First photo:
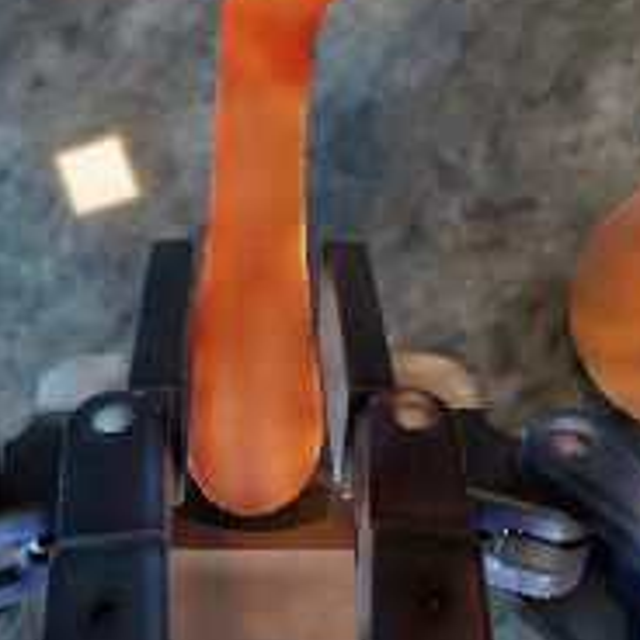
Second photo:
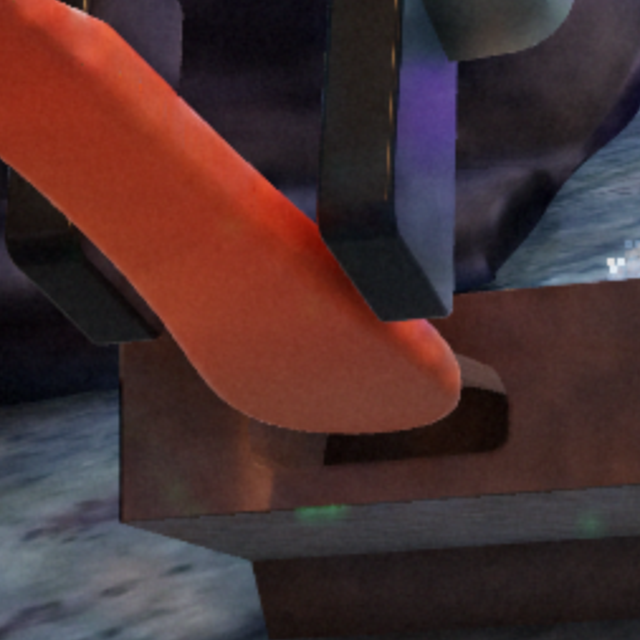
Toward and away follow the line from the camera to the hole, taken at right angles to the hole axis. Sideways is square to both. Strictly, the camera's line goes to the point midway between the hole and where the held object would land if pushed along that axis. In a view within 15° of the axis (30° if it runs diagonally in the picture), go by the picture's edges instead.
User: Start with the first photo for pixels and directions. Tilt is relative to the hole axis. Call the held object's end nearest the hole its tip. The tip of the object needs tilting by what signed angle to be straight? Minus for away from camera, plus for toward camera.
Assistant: +5°
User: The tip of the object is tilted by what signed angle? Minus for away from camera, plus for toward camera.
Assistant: -5°
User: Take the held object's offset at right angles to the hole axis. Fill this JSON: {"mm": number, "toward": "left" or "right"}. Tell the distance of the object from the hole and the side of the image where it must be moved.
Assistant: {"mm": 0.8, "toward": "right"}
